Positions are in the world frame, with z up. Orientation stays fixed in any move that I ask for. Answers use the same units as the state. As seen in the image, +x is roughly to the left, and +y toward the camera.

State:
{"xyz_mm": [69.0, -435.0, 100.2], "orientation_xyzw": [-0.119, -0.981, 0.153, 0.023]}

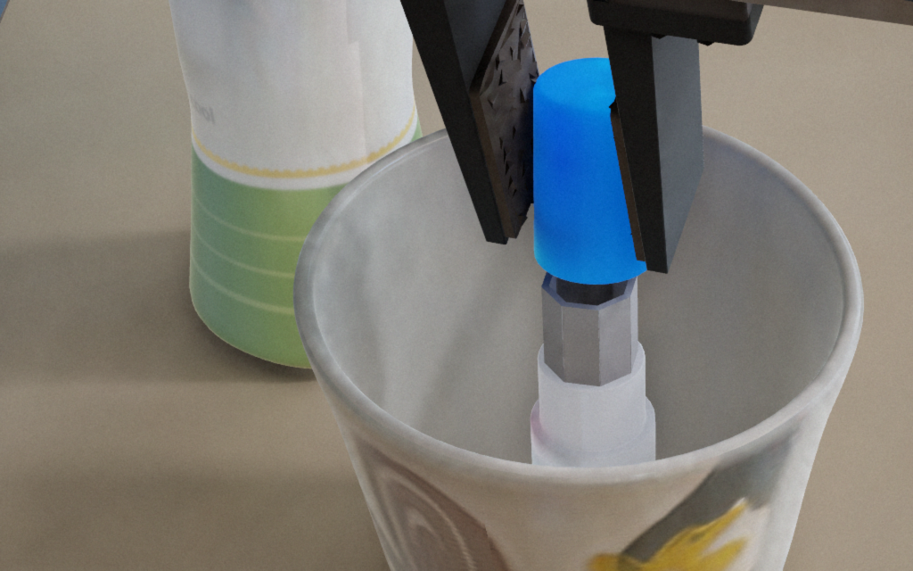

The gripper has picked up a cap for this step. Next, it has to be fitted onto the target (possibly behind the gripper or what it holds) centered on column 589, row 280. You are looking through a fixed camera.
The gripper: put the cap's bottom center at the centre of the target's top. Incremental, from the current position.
[0.8, 4.9, -3.0]
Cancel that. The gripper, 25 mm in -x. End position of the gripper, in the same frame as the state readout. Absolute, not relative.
[44.0, -435.0, 100.2]
